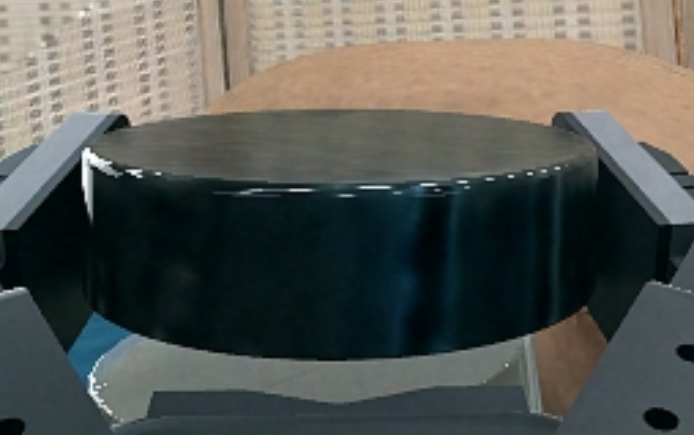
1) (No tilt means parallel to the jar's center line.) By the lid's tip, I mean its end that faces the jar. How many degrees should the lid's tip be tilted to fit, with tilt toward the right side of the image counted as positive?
5.3°
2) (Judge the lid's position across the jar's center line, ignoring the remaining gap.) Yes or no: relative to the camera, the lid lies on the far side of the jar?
No
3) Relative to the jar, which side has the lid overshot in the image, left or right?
Right
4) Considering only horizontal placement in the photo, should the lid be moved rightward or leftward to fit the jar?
It should be moved leftward.
